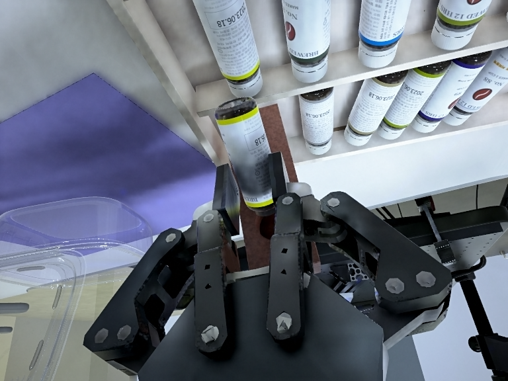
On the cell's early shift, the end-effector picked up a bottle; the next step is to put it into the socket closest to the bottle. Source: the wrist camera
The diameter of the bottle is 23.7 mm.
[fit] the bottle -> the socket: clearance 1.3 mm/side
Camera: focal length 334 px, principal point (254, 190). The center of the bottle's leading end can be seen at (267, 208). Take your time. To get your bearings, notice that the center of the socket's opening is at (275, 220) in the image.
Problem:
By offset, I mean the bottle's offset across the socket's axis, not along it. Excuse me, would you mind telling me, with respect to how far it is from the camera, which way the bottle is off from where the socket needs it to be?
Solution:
Too far from the camera
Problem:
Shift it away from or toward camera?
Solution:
Toward
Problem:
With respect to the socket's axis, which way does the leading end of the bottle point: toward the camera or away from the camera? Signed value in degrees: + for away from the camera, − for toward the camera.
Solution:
-36
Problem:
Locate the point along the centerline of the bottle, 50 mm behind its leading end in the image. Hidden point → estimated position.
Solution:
(244, 135)
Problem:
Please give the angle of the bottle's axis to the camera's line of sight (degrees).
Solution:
59 degrees
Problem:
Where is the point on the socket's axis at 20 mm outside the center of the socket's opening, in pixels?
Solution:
(271, 209)
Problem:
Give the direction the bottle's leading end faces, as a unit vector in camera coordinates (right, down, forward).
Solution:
[0.28, 0.84, 0.46]
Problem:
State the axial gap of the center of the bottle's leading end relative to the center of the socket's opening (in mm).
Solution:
8.7 mm
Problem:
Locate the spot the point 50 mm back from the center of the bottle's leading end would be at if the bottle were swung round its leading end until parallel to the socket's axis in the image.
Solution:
(252, 173)
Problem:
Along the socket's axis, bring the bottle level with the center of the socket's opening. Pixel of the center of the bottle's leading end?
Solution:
(269, 213)
